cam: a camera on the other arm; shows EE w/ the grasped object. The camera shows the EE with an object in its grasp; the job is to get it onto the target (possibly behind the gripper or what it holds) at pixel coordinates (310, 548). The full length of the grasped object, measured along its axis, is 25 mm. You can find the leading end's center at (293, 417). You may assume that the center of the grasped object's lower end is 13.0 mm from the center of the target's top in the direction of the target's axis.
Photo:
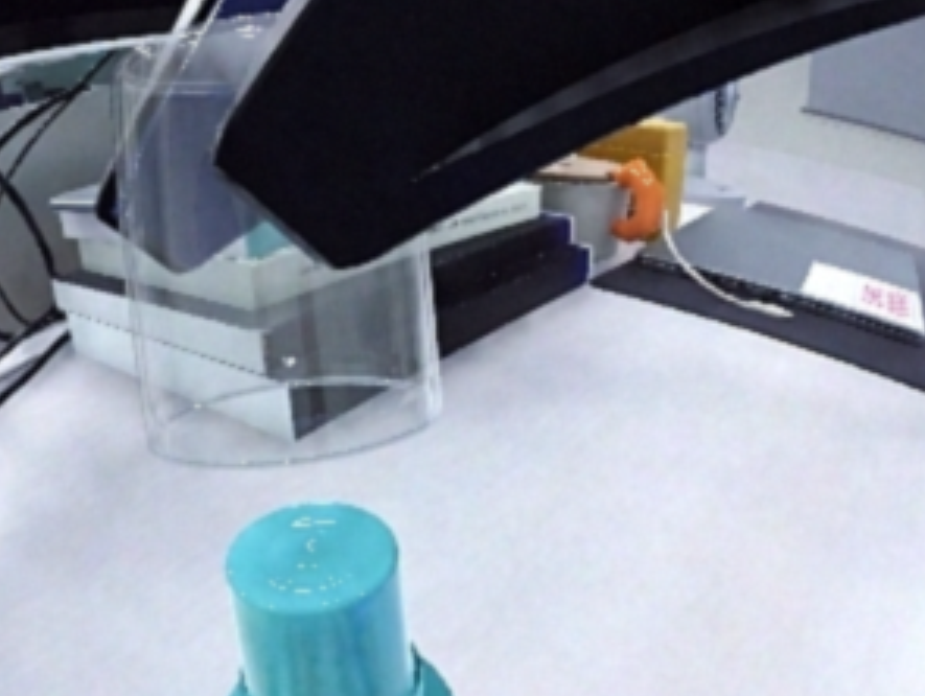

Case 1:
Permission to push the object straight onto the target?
No. Swing the object's back end 12 degrees to the near side, pivoting on its leading end. Shift the object 2 mm to the far side. Then slide it straight on.
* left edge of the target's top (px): (221, 560)
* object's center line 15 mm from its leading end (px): (270, 200)
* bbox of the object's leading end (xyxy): [147, 382, 441, 470]
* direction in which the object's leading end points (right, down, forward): [0.07, 0.91, 0.40]
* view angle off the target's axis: 52 degrees
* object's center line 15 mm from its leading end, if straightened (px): (271, 203)
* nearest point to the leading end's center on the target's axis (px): (292, 407)
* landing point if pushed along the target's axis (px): (311, 561)
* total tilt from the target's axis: 12 degrees
